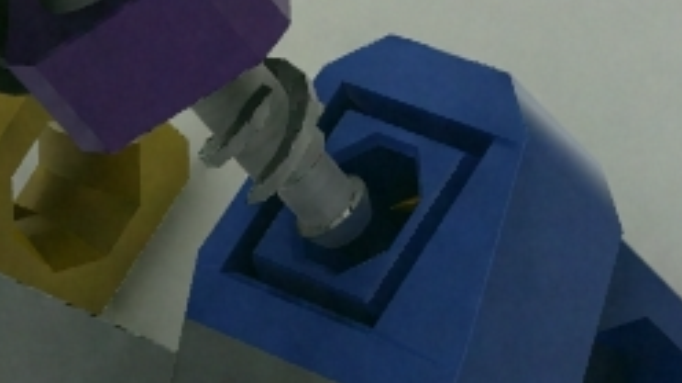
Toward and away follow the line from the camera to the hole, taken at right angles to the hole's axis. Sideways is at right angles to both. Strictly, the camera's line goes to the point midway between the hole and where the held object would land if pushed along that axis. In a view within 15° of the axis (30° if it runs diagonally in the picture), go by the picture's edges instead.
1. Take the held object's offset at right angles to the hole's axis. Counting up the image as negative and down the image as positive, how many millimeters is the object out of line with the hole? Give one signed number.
+2 mm
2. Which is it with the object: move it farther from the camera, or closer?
Move it farther from the camera, 3 mm.
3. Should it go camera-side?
No.
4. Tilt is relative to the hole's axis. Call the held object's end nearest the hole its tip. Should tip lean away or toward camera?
away
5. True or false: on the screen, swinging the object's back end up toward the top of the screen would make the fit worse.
True
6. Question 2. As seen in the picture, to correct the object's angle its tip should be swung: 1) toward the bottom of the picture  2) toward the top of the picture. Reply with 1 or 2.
2
